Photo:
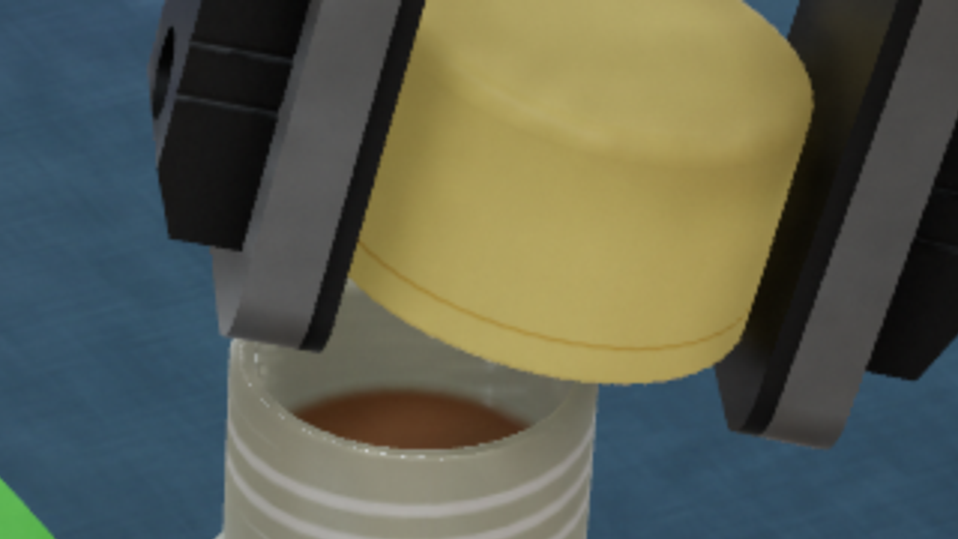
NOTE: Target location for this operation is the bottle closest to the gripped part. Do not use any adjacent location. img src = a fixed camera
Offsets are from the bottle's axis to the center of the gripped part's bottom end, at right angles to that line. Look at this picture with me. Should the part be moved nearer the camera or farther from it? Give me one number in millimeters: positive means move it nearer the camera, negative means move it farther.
-1 mm

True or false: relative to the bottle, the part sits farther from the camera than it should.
False

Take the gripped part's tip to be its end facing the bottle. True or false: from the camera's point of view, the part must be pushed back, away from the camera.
True

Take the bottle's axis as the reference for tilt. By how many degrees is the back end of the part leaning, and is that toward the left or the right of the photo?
12°, toward the right.

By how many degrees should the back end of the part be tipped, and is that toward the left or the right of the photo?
12°, toward the left.

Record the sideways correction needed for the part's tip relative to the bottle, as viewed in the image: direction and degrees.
Right, 12°

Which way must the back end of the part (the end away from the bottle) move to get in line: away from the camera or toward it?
Toward it

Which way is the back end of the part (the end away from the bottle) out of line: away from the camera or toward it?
Away from the camera

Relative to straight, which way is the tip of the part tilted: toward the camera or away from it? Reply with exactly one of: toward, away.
toward

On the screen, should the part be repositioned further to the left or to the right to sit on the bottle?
It should be repositioned further to the left.

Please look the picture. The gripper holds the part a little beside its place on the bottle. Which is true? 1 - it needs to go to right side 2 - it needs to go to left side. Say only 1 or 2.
2
